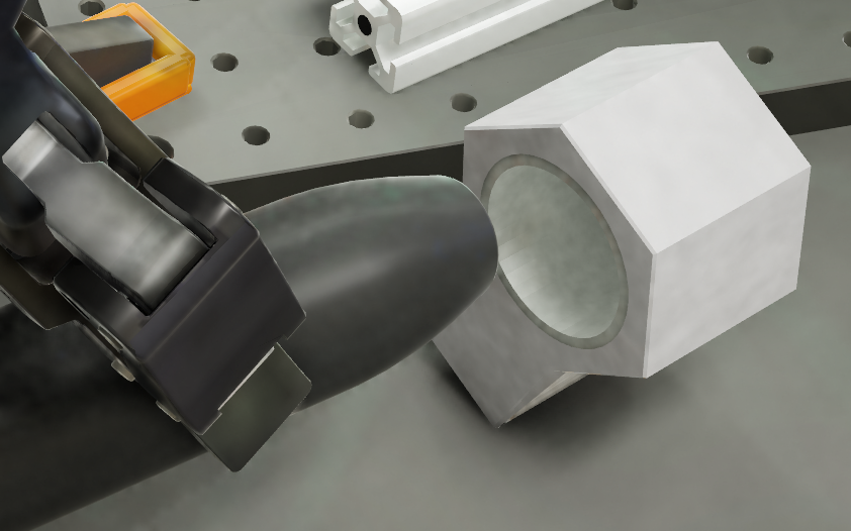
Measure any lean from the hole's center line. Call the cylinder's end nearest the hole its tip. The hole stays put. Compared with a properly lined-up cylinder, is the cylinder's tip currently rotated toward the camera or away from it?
The tip is rotated 3.5° away from the camera.
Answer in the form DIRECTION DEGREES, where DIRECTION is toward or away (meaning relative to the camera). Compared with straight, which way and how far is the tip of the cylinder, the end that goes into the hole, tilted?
away 3.5
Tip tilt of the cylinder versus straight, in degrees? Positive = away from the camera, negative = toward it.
+3.5°
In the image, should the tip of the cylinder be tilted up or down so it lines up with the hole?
up
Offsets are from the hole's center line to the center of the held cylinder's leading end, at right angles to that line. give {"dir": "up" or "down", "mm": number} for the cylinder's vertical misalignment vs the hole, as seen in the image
{"dir": "up", "mm": 12.2}
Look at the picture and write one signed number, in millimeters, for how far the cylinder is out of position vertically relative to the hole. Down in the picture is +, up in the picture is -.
-12.2 mm
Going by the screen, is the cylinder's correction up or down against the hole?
The correction is down on the screen.
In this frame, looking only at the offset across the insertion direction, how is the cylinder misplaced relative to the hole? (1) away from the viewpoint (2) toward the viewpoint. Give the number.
2
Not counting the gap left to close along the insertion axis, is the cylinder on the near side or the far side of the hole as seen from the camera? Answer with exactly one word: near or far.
near
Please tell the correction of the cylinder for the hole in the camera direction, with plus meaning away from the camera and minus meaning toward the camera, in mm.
+9.1 mm
